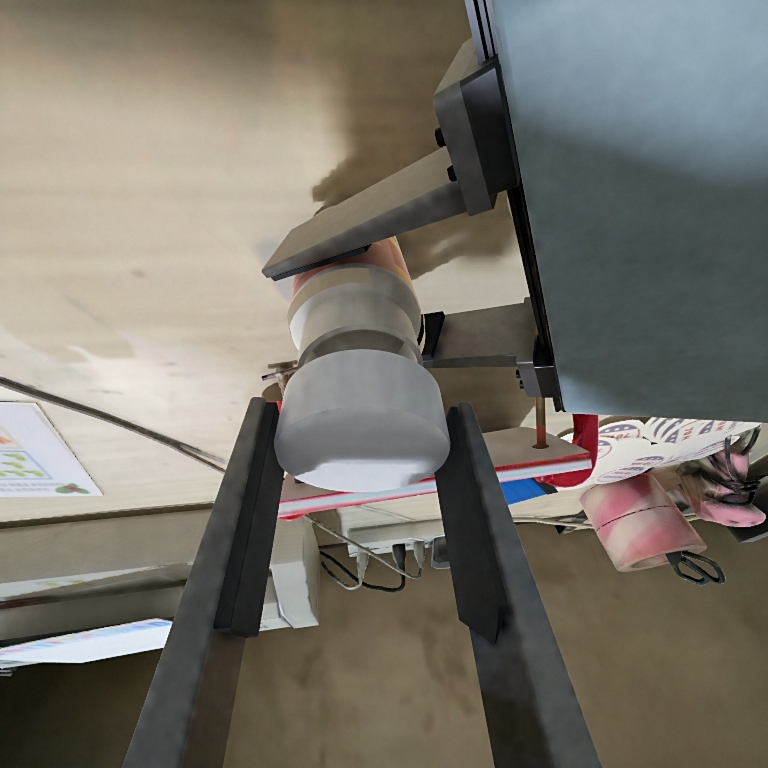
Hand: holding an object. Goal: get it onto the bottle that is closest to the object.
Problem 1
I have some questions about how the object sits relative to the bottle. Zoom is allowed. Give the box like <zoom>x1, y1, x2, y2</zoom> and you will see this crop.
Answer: <zoom>270, 320, 510, 560</zoom>
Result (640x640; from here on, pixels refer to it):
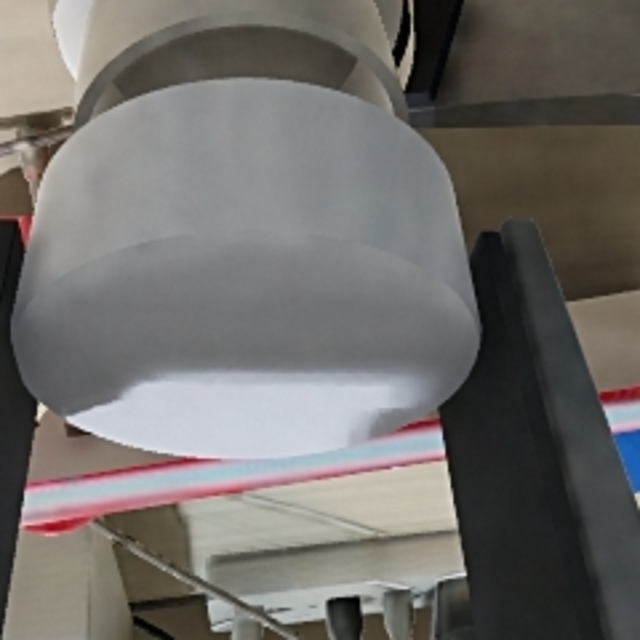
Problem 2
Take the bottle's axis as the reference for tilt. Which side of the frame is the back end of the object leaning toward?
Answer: Left
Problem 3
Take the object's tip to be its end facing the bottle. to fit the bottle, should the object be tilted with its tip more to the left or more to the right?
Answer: left
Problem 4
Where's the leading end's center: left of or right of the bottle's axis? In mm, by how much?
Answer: 1 mm left
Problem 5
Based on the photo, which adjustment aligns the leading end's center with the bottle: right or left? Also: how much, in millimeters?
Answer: 1 mm right
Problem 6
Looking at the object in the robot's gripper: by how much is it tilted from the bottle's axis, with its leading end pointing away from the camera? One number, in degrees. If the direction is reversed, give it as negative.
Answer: -2.6
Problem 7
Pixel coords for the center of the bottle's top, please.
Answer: [244, 150]
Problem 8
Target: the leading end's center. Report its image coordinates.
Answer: [249, 229]
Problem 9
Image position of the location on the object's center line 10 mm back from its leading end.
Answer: [249, 296]
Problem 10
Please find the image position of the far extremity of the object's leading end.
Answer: [261, 334]
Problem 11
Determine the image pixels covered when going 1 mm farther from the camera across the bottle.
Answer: 5.1
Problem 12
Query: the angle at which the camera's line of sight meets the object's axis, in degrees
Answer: 52.9
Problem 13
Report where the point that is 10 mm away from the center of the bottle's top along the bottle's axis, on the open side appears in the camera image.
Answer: [250, 204]
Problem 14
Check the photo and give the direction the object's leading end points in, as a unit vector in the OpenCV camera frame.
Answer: [-0.04, -0.75, 0.66]
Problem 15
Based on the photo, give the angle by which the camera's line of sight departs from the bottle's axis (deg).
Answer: 44.9
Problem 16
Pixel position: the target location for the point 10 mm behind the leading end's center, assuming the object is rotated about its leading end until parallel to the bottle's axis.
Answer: [256, 293]
